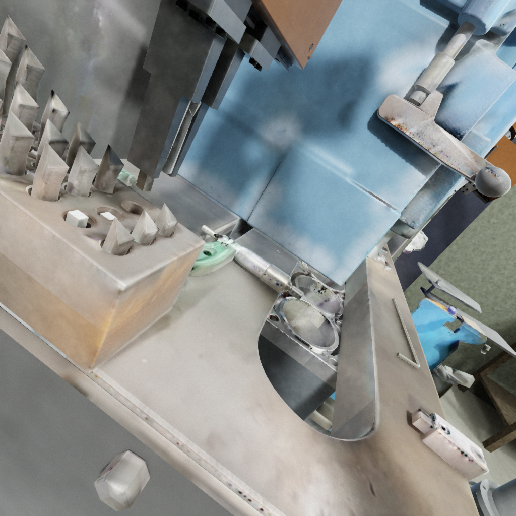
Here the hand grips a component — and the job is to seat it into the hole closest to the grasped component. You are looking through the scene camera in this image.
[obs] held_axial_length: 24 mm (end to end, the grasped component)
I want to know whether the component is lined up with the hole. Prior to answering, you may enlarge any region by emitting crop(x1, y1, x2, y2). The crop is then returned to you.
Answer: crop(90, 150, 190, 250)
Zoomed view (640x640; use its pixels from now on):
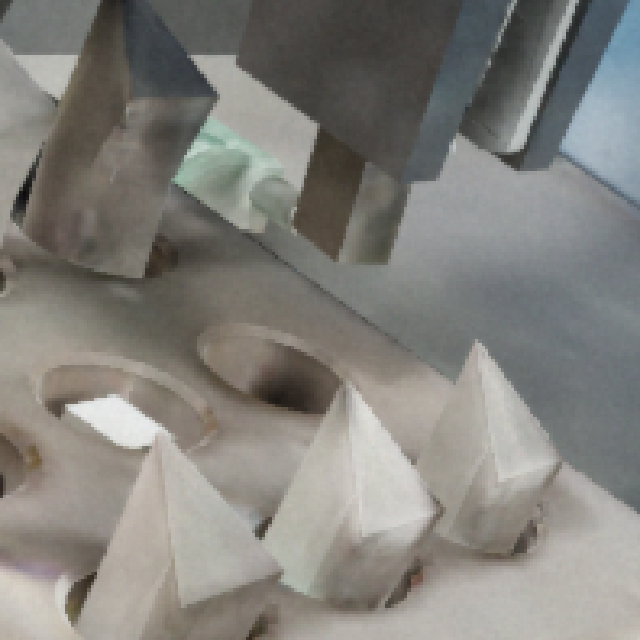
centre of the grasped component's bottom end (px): (344, 245)
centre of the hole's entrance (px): (280, 368)
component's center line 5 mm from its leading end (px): (361, 190)
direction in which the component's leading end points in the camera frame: [-0.43, 0.80, 0.42]
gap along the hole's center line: 12 mm
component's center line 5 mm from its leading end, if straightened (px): (364, 192)
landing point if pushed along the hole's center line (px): (300, 368)

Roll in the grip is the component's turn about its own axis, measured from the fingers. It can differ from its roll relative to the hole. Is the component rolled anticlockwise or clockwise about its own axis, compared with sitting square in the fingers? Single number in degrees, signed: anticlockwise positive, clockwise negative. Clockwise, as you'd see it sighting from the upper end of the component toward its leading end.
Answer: -14

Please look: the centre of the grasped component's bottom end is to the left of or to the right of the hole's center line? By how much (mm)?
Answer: right, 1 mm

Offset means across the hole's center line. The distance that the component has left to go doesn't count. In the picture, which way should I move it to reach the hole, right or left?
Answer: left

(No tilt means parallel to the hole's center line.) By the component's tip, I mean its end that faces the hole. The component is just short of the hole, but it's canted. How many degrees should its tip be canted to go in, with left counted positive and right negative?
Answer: +3°

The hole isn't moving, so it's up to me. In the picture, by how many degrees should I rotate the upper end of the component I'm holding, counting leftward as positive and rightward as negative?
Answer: -3°
